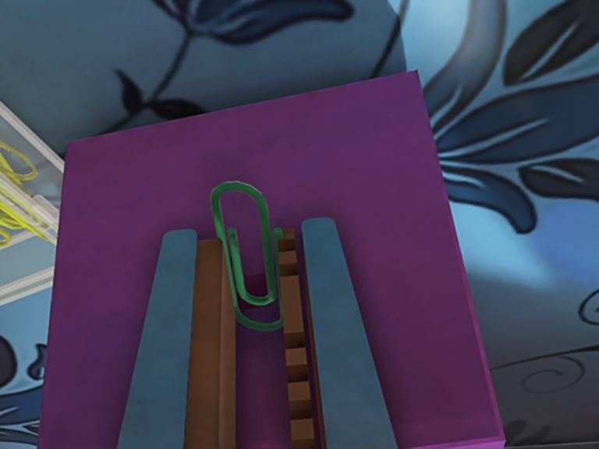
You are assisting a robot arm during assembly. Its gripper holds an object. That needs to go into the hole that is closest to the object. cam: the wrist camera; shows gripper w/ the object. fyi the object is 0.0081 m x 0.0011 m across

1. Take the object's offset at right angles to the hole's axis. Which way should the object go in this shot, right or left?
It should go left.
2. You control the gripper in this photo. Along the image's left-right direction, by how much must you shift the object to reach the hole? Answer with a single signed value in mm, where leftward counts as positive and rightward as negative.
+4.8 mm
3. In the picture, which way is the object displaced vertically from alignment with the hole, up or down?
Down
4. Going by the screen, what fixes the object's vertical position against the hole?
Bring it higher
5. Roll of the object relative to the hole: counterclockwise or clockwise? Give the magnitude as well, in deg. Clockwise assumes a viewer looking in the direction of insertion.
Clockwise, 14 deg
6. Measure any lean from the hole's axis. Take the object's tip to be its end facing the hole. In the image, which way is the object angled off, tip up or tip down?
Tip down
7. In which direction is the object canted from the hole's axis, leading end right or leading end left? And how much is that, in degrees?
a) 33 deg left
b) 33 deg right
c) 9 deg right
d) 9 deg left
d
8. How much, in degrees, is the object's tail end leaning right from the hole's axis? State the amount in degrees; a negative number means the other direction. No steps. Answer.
9
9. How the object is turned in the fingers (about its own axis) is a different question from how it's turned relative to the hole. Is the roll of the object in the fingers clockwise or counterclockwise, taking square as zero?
Clockwise
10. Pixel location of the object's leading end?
(261, 329)
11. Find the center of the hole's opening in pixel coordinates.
(233, 294)
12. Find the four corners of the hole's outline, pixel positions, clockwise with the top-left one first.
(193, 285), (272, 271), (275, 304), (193, 318)
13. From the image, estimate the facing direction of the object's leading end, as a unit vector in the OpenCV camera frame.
[0.03, 0.66, 0.75]
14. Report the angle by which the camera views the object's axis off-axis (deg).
33 deg
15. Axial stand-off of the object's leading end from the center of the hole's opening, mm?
1.1 mm
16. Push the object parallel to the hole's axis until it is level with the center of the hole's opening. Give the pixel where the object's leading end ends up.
(263, 332)
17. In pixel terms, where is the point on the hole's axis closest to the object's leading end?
(231, 291)
